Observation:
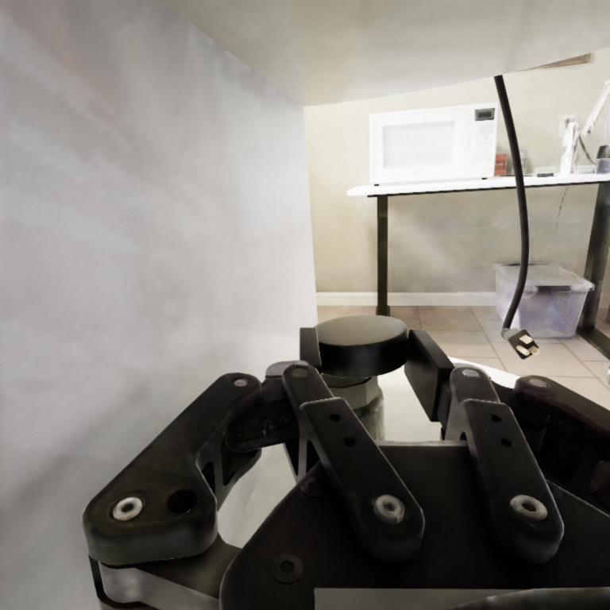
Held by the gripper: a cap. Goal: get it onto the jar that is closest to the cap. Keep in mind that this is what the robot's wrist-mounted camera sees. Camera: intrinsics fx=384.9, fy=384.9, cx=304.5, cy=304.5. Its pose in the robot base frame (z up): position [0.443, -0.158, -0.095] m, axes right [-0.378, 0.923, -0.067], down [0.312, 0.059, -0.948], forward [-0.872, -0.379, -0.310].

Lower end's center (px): (358, 358)
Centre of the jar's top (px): (336, 367)
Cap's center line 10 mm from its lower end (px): (356, 337)
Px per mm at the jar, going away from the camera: 1.0
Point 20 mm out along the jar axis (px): (334, 327)
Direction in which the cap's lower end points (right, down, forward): [0.12, 0.96, 0.24]
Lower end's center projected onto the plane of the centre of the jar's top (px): (358, 367)
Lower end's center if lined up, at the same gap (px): (336, 358)
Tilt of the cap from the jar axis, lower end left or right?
Right
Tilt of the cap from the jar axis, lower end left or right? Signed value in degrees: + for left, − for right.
-3
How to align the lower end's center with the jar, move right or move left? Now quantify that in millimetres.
Left, 10 mm
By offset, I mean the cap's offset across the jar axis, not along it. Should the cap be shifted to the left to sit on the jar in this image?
Yes
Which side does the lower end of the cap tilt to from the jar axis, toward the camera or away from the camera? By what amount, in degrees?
Toward, 4°
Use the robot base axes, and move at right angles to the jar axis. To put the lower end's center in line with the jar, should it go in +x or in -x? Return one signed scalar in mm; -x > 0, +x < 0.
-3
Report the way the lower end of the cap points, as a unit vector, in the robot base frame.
[0.04, 0.07, -1.00]
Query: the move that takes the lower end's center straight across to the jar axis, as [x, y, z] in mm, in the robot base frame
[2.8, -9.9, 0.0]
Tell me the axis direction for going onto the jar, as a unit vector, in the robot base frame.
[0.00, 0.00, -1.00]
